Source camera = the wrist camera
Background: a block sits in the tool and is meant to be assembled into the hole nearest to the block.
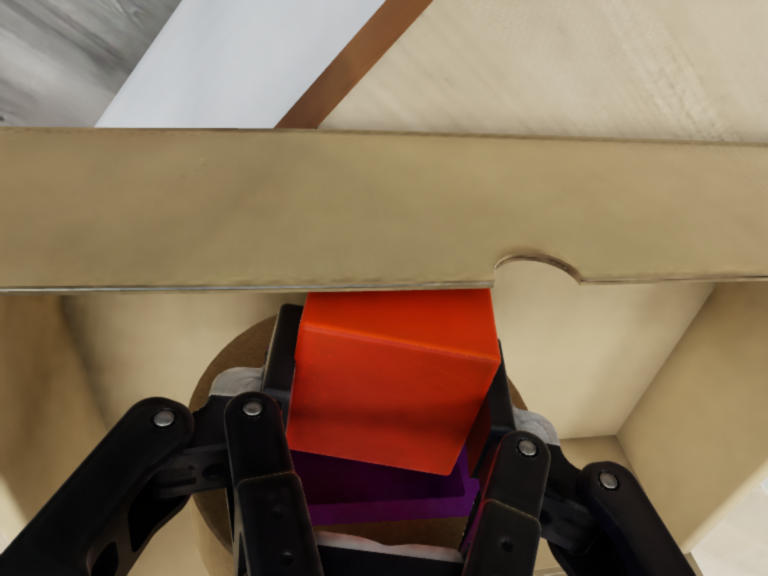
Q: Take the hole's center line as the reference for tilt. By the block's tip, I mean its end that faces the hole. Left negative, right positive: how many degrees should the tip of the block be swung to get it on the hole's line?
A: 2°

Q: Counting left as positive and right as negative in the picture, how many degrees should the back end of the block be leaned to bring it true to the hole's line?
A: 2°

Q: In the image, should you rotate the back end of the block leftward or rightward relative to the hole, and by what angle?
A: Leftward, 2°

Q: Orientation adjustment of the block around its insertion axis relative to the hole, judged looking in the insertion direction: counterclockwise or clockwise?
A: counterclockwise

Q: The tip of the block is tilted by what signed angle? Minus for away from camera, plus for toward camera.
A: +5°

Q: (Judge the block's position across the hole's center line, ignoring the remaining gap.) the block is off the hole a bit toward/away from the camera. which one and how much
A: away, 5 mm

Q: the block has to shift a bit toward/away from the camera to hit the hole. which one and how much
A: toward, 5 mm
